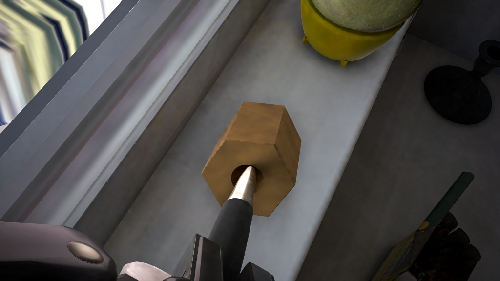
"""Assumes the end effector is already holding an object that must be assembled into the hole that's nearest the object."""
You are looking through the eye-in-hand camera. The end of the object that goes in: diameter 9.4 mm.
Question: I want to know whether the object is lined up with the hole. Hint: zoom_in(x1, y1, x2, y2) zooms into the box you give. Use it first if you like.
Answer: zoom_in(170, 120, 300, 250)
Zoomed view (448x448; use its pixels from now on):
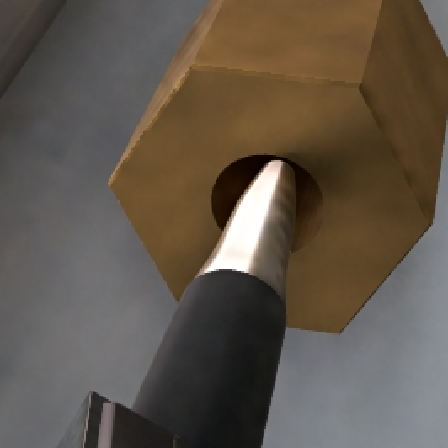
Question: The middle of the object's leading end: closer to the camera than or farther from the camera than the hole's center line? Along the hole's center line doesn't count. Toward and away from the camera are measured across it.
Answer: Closer
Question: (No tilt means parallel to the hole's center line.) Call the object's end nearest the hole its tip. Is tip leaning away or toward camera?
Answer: toward
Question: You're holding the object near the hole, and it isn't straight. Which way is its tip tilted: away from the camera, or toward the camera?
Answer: toward
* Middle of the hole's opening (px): x=267, y=205
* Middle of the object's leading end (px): x=279, y=172
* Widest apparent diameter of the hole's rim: 115 px
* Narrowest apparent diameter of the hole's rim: 99 px
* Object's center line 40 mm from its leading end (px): x=194, y=433
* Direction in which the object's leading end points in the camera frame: [0.18, -0.50, 0.85]
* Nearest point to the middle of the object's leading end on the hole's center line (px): x=265, y=211
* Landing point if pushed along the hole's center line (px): x=280, y=167
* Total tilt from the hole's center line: 6.2°
